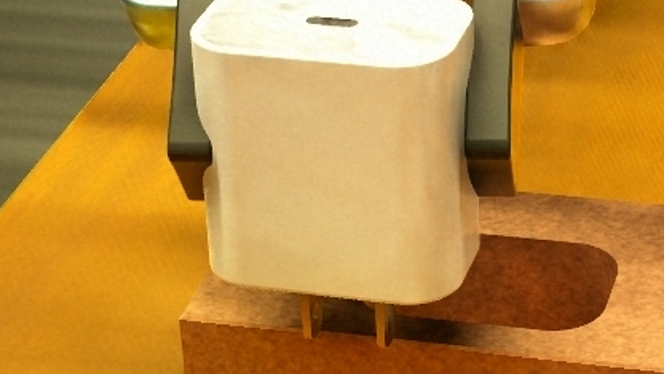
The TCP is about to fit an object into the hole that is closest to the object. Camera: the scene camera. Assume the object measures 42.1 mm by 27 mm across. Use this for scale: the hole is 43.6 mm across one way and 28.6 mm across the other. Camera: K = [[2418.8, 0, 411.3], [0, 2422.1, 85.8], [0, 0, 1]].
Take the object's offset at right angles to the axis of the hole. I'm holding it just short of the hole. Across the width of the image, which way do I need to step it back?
To the right.

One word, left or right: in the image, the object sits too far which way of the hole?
left

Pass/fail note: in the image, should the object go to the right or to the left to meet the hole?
To the right

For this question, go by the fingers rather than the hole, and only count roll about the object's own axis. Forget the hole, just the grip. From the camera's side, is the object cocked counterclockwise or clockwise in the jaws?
clockwise

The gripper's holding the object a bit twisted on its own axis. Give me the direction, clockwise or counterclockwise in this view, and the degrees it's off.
Clockwise, 10°

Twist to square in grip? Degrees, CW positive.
-10°

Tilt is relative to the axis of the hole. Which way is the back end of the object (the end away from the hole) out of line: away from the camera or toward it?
Away from the camera

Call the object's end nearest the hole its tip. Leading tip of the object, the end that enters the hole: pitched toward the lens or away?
Toward the lens

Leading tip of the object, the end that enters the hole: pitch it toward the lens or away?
Away

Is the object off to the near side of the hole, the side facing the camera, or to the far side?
near
